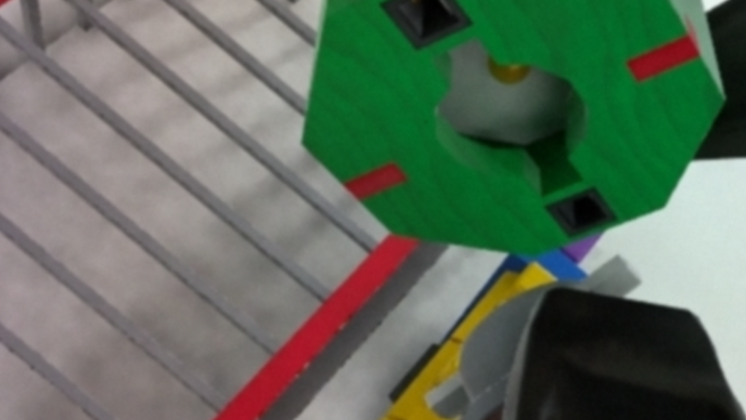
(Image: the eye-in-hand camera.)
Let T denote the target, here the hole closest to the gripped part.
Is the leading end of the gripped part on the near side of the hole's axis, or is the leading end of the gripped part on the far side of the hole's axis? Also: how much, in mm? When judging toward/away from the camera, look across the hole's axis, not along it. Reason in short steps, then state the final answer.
Leading end at (525, 325), hole at (511, 123)
Gap along the axis ≈ 39.8 mm
Pushed straight in, it lands at (516, 132)
Its miss has a component of 9.4 px to the far side
Scale that way ≈ 4.32 px/mm
Offset = 9.4 / 4.32 = 2.2 mm
Answer: 2.2 mm to the far side
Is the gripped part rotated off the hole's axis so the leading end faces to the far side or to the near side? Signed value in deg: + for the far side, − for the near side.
-9
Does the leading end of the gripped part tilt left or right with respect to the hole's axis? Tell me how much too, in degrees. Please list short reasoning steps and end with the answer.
Leading end at (525, 325)
10 mm back along its center line: (558, 381)
If it were straight, that would be at (528, 384)
The difference has a component of 30.3 px right
At about 7.18 px/mm, that's 30.3 / 7.18 = 4.2 mm
Its back end leans asin(4.2 / 10) = 25° that way, so its leading end points left
Answer: 25° left
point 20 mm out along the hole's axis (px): (515, 212)
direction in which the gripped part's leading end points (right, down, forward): [-0.47, -0.75, 0.47]
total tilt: 26°
